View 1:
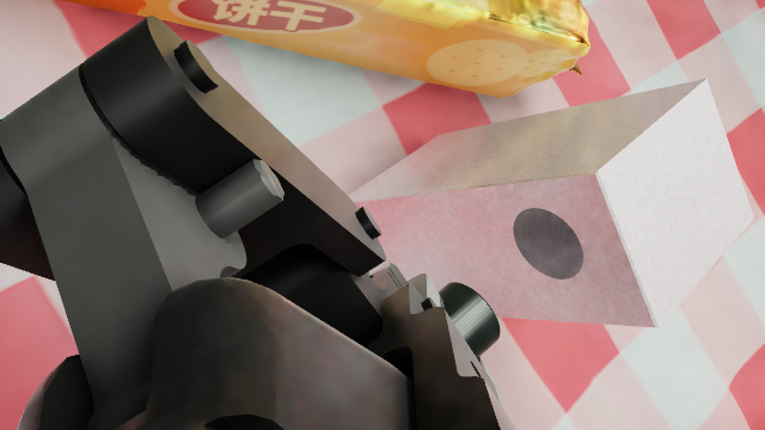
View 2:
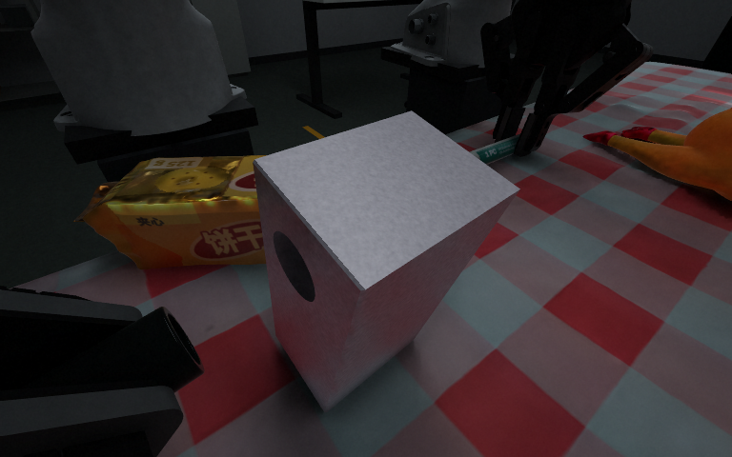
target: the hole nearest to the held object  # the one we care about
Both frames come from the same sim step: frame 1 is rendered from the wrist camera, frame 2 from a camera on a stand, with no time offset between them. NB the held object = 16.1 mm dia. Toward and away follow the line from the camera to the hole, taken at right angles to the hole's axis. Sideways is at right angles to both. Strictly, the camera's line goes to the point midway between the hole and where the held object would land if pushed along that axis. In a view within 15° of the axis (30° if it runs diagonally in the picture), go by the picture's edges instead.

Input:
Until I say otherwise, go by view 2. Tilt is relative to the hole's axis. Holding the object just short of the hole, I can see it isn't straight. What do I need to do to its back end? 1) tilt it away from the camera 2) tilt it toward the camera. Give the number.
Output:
2
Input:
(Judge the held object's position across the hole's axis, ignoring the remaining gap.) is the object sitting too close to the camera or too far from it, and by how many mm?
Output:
too far from the camera, 1.4 mm
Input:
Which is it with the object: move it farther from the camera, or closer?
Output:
Move it closer to the camera, 1.4 mm.
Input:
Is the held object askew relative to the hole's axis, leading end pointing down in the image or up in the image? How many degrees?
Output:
3.8 deg up
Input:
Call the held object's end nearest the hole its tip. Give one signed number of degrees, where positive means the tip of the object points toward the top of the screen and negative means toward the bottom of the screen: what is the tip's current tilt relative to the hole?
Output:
3.8
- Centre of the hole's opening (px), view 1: (547, 244)
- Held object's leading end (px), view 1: (471, 312)
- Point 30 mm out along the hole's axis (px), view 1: (466, 315)
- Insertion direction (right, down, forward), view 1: [0.68, -0.48, 0.55]
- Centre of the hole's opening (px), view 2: (293, 266)
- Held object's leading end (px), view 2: (184, 338)
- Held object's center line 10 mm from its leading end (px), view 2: (131, 372)
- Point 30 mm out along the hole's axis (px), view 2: (157, 337)
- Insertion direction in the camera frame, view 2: [0.76, -0.40, 0.51]
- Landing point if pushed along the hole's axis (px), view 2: (296, 277)
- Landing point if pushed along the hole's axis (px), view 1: (541, 250)
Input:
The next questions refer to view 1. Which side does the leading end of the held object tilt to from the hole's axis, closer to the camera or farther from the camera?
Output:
Closer
